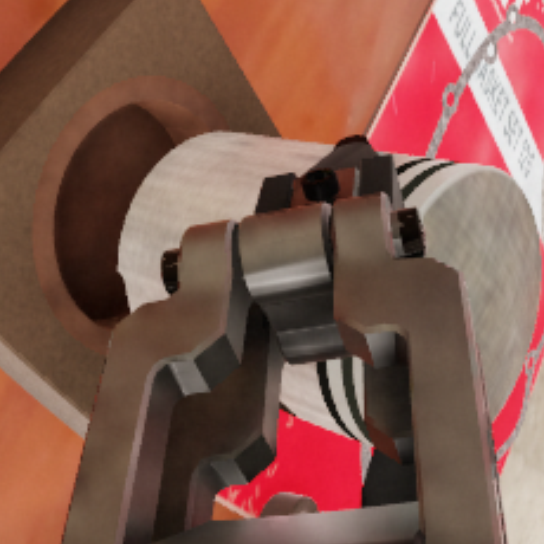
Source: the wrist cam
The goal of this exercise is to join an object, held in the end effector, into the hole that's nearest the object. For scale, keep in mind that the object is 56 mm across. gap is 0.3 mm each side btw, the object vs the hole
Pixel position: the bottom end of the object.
(217, 251)

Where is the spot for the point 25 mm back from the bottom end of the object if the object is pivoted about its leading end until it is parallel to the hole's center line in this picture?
(300, 269)

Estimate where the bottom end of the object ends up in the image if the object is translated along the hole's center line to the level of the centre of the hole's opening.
(171, 242)

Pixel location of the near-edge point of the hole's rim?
(56, 198)

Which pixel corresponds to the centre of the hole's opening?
(151, 219)

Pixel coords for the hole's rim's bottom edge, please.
(128, 336)

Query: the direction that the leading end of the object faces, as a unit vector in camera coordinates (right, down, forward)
[-0.78, -0.10, 0.61]

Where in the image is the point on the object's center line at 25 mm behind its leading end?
(294, 273)

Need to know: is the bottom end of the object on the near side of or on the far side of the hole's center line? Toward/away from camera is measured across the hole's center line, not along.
far side

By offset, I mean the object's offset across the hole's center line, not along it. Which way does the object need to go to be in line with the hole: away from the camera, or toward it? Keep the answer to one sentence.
It needs to go toward the camera.

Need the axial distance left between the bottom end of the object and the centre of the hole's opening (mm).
16

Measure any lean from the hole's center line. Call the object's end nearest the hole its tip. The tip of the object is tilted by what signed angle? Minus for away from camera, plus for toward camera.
-3.8°

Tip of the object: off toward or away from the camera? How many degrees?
Away, 3.8°

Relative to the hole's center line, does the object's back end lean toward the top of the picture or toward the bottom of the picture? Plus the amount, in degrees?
2.4° down

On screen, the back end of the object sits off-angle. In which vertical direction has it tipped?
Down
